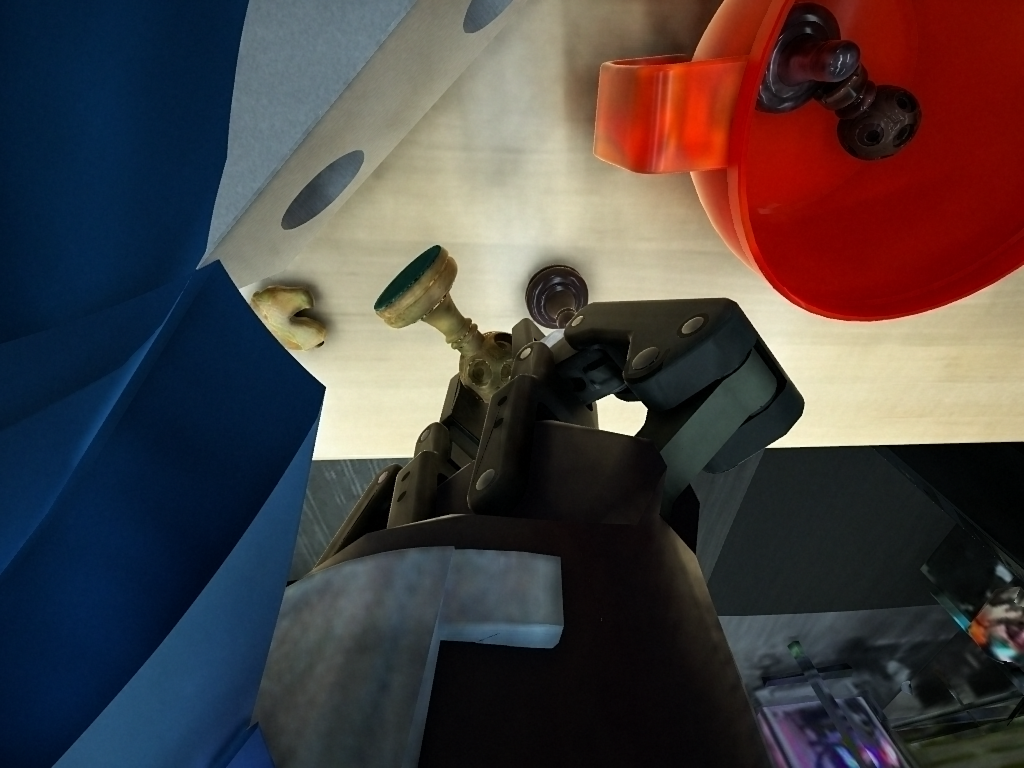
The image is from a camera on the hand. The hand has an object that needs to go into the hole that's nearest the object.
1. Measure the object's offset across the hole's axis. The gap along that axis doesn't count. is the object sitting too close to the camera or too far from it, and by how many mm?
too far from the camera, 2.9 mm
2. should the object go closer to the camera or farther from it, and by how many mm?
closer to the camera, 2.9 mm
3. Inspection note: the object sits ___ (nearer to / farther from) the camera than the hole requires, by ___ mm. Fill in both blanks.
Farther from, 2.9 mm
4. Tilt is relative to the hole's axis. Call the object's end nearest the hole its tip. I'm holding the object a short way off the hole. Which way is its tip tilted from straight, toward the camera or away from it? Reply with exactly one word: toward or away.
toward
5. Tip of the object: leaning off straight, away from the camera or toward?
Toward
